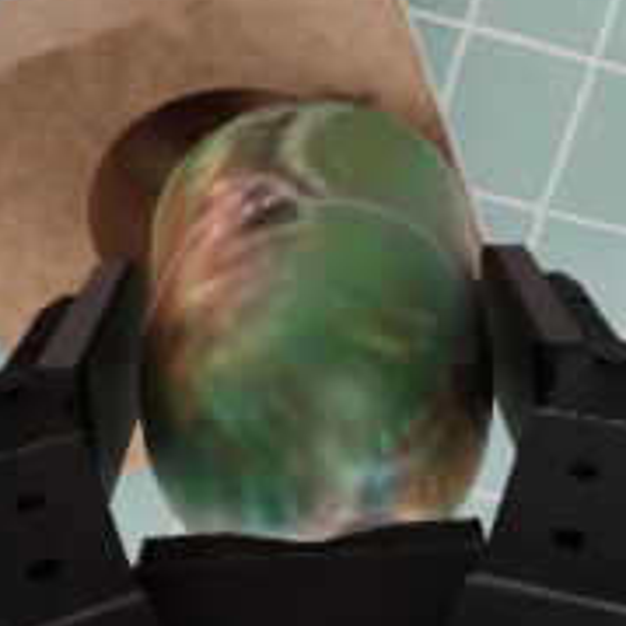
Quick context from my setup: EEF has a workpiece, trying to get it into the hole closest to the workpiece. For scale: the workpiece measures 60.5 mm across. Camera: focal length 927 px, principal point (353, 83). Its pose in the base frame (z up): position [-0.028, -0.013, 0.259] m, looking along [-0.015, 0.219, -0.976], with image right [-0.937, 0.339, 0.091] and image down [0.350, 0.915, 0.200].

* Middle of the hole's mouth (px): (244, 221)
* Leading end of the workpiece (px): (313, 244)
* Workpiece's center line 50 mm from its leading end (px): (317, 432)
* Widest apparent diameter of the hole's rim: 309 px
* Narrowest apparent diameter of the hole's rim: 245 px
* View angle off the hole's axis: 38°
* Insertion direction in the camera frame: [-0.06, -0.49, 0.87]
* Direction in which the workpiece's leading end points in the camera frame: [-0.05, -0.37, 0.93]
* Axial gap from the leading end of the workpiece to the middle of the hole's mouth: 9 mm
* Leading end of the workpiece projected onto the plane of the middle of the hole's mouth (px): (312, 215)
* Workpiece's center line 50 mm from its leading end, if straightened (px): (320, 466)
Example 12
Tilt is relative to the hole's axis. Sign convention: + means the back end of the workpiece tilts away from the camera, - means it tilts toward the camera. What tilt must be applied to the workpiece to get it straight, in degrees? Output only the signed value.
+8
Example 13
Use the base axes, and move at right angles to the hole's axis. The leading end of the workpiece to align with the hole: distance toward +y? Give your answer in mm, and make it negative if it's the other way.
-4
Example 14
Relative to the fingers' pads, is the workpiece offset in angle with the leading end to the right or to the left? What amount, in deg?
0°
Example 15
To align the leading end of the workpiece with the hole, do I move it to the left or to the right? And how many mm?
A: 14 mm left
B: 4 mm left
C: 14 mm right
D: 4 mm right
A
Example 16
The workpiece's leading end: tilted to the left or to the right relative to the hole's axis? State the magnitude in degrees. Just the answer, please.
Right, 1°
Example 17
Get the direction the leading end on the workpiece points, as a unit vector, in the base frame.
[-0.10, -0.15, -0.98]
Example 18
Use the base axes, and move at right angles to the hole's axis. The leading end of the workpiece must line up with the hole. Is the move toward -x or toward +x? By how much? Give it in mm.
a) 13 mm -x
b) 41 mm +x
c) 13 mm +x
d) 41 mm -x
c
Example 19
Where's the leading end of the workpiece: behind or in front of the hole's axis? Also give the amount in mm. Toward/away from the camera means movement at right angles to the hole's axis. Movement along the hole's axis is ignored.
In front, 2 mm
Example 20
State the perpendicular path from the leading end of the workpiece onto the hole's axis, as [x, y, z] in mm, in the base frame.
[13.1, -3.6, -0.7]
